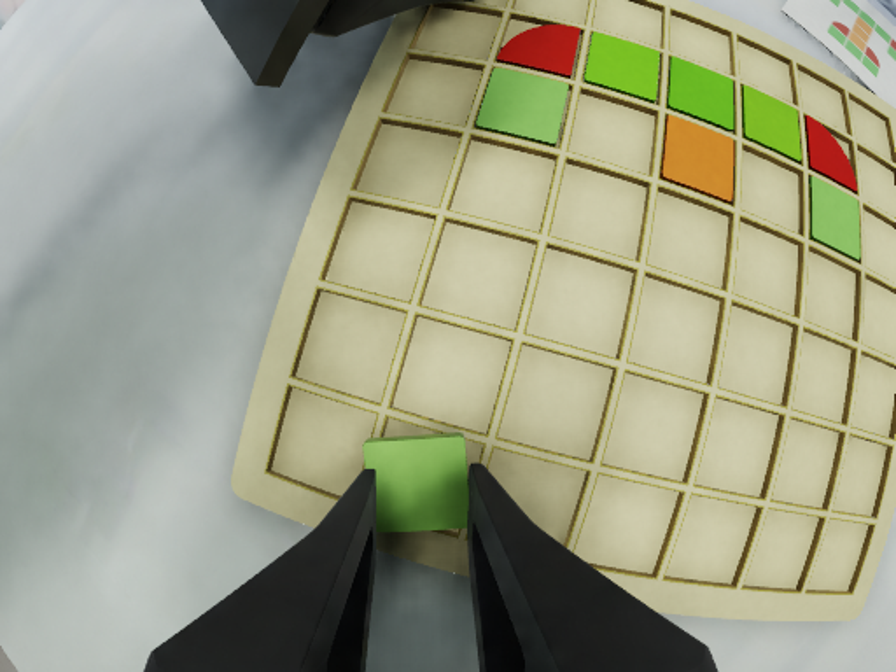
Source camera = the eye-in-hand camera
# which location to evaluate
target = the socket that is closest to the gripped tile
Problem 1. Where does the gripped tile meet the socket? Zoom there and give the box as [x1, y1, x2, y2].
[320, 390, 520, 590]
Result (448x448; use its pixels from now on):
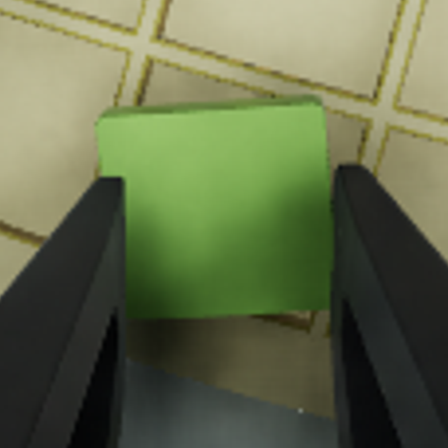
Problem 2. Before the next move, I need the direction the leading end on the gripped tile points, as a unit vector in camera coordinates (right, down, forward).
[0.01, -0.07, 1.00]
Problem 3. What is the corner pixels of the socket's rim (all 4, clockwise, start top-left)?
(149, 59), (368, 122), (307, 327), (93, 262)
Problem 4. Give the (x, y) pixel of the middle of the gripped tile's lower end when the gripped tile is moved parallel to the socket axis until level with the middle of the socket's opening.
(225, 198)
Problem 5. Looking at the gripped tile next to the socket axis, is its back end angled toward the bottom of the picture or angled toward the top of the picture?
Down
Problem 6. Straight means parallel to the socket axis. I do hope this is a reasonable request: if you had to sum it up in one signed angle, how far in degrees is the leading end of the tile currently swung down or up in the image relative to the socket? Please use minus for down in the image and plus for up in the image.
+12°
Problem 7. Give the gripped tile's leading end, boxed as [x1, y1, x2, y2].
[99, 92, 339, 305]
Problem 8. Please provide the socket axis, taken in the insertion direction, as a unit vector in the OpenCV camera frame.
[0.06, 0.13, 0.99]
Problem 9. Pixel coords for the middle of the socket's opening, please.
(227, 196)
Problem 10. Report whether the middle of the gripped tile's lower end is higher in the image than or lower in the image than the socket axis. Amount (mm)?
0 mm
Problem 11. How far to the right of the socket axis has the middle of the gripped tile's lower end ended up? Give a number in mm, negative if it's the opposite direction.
0
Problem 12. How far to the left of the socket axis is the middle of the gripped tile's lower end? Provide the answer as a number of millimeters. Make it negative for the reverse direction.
0
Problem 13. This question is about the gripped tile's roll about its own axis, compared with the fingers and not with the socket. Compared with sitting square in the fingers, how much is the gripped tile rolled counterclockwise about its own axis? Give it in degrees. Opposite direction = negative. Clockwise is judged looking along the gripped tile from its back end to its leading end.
6
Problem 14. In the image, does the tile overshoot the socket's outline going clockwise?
No.
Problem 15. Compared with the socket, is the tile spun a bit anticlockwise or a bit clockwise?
anticlockwise
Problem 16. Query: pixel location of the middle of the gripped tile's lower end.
(221, 204)
